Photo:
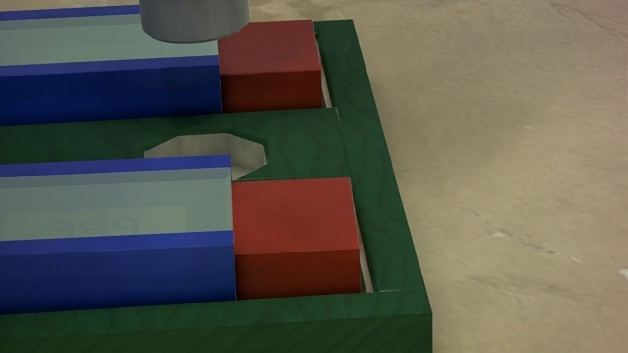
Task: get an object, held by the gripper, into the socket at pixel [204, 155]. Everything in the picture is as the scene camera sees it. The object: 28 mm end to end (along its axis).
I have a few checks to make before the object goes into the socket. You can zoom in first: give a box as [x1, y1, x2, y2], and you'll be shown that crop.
[70, 0, 340, 270]
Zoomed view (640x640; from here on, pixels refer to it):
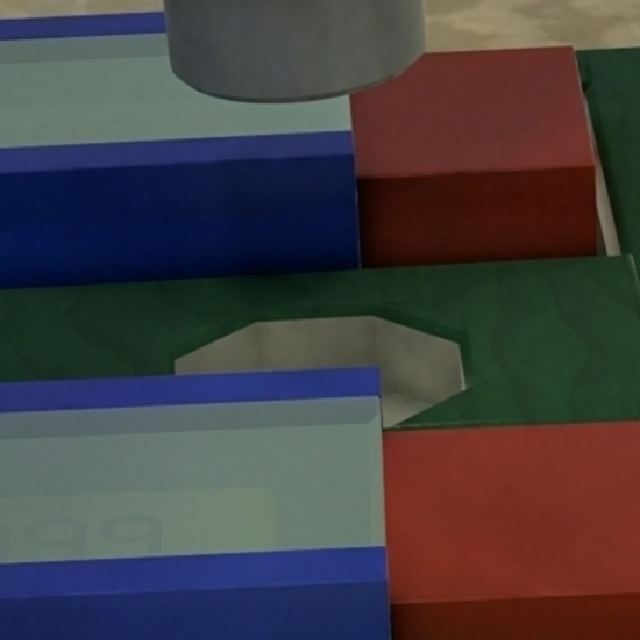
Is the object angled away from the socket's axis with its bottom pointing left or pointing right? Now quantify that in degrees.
right, 3°
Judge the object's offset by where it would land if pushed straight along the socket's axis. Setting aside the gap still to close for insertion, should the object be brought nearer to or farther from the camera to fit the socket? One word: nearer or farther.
nearer
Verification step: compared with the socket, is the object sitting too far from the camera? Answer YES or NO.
YES
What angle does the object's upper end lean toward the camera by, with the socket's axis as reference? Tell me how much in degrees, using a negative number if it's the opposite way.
-1
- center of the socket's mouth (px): (318, 367)
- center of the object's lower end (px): (300, 60)
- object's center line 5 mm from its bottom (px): (295, 14)
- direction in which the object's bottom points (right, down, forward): [0.08, 0.91, 0.41]
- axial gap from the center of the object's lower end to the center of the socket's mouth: 0.0290 m
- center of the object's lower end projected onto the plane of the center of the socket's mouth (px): (313, 324)
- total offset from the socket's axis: 0.0110 m
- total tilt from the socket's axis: 3°
